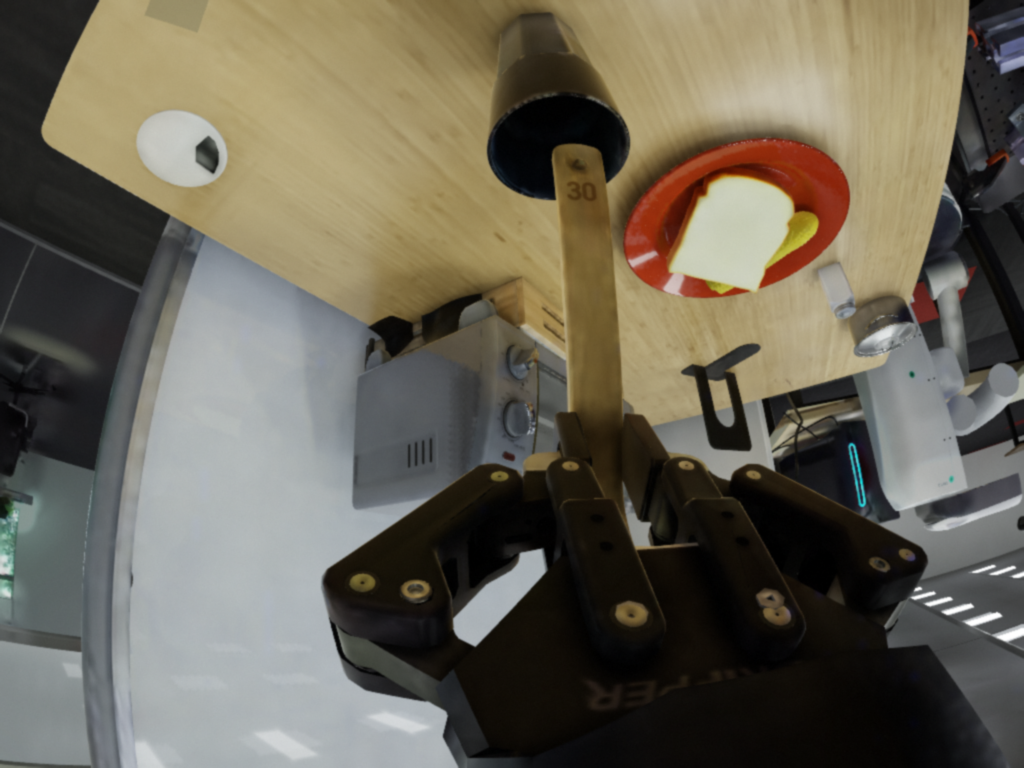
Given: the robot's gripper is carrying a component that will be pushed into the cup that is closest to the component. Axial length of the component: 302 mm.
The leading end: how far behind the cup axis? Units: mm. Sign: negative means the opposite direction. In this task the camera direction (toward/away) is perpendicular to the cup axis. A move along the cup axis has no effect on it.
-10
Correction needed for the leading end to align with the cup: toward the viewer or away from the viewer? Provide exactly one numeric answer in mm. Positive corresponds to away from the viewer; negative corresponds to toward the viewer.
10
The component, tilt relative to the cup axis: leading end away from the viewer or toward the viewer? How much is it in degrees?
2.9° toward
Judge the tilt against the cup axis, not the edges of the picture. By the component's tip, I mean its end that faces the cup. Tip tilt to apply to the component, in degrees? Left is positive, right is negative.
+4.5°
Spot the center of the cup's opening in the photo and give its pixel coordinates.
[559, 151]
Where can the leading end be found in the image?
[575, 148]
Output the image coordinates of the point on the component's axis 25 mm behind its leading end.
[578, 184]
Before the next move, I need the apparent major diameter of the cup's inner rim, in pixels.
137
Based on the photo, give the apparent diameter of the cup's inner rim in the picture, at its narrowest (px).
101
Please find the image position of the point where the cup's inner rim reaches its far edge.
[569, 197]
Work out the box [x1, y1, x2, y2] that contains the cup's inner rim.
[490, 96, 627, 198]
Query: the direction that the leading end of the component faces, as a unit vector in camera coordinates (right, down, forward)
[0.01, -0.94, 0.33]
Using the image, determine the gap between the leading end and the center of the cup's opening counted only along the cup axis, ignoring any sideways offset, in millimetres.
11
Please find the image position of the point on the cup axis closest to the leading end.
[562, 164]
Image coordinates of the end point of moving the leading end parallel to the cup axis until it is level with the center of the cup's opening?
[572, 135]
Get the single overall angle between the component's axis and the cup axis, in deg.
5.3
